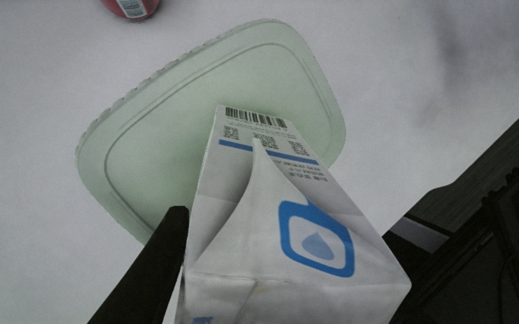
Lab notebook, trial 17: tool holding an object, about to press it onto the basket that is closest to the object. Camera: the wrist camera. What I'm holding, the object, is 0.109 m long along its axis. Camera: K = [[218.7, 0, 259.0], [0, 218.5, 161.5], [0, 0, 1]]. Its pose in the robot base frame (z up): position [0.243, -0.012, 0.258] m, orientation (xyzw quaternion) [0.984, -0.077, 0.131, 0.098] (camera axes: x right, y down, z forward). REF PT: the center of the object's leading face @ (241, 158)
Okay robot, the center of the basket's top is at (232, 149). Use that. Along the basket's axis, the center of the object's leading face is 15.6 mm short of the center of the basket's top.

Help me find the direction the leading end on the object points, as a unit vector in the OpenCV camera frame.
[-0.09, -0.45, 0.89]

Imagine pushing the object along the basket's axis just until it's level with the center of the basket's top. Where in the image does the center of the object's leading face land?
(237, 155)

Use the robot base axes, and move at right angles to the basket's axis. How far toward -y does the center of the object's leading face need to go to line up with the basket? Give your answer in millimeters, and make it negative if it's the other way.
-4.6

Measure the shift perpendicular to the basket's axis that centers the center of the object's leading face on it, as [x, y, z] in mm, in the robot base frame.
[-3.0, 4.6, 0.0]

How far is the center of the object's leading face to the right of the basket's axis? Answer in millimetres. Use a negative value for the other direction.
3.6

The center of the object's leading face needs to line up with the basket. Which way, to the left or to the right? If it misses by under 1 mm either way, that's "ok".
Left

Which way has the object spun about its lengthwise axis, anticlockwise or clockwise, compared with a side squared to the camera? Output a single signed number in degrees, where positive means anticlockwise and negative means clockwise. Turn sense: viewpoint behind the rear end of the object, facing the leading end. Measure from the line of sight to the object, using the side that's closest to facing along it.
-15

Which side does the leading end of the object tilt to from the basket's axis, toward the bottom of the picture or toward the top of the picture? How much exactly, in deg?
17 degrees up

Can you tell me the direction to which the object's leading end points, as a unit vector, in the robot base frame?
[0.21, 0.26, -0.94]

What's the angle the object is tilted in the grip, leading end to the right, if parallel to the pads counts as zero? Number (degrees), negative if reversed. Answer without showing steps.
-3

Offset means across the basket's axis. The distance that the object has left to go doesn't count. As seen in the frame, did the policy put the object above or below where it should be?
Below

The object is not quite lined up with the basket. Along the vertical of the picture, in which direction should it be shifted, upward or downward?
Upward

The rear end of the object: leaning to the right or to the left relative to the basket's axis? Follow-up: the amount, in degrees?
10 degrees left

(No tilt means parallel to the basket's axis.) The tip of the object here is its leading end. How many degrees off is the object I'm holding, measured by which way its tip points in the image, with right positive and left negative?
10°
